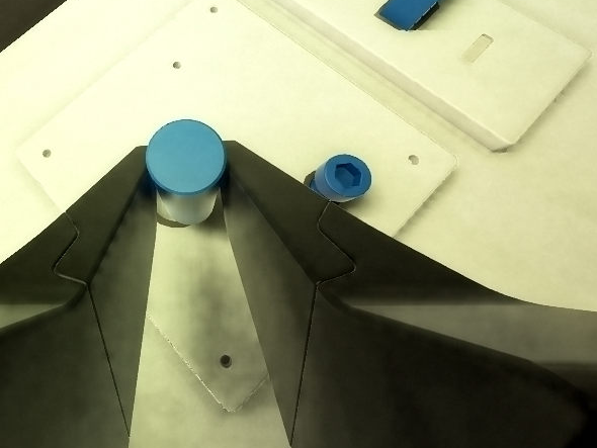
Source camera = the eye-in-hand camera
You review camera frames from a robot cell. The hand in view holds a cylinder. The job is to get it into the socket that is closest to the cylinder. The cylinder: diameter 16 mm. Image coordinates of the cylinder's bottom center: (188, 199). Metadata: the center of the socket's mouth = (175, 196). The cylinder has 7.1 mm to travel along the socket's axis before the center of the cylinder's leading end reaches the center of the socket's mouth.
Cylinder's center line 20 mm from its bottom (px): (187, 186)
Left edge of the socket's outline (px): (151, 196)
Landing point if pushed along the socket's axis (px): (188, 203)
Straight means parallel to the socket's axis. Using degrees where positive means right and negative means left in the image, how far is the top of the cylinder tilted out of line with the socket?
-3°
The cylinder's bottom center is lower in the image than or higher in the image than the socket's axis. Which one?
Lower
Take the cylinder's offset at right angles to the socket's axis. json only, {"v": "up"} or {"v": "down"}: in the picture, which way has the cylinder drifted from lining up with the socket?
{"v": "down"}
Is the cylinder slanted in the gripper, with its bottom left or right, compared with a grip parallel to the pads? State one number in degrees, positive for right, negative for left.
0
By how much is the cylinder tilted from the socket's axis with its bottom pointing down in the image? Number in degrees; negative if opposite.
0
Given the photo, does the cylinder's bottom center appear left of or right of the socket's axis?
Right
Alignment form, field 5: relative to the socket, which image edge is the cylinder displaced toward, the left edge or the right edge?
Right edge
